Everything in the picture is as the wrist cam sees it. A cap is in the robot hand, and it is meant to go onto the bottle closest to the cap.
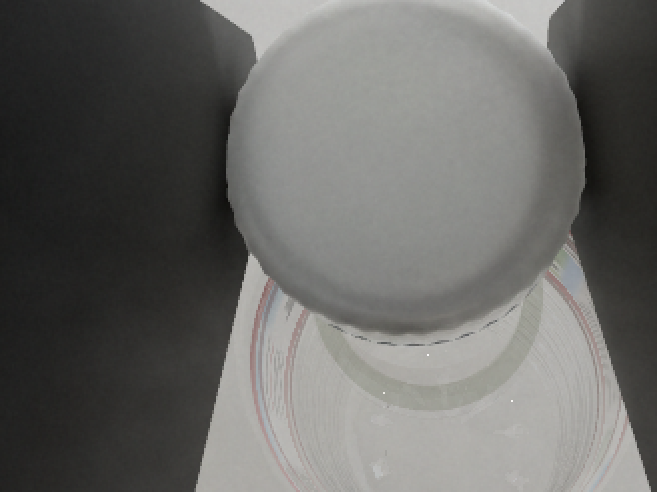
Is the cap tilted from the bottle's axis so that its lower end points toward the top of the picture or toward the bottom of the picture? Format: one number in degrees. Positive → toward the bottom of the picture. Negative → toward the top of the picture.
-8

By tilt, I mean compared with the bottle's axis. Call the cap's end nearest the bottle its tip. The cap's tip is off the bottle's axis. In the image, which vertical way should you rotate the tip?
Down

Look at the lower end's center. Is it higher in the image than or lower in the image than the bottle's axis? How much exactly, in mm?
Higher, 0.1 mm

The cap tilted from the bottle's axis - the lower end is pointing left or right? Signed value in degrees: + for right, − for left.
0

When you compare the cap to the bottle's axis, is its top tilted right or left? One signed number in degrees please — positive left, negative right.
0
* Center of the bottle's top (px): [425, 287]
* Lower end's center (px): [408, 184]
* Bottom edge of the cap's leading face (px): [416, 347]
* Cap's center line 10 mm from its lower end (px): [403, 159]
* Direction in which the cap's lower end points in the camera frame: [0.13, 0.31, 0.94]
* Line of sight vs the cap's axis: 12°
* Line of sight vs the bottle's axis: 14°

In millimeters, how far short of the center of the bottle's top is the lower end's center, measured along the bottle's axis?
Unclear from nearly end-on: roughly 31 to 44 mm. A side view would help.
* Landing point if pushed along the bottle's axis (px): [423, 287]
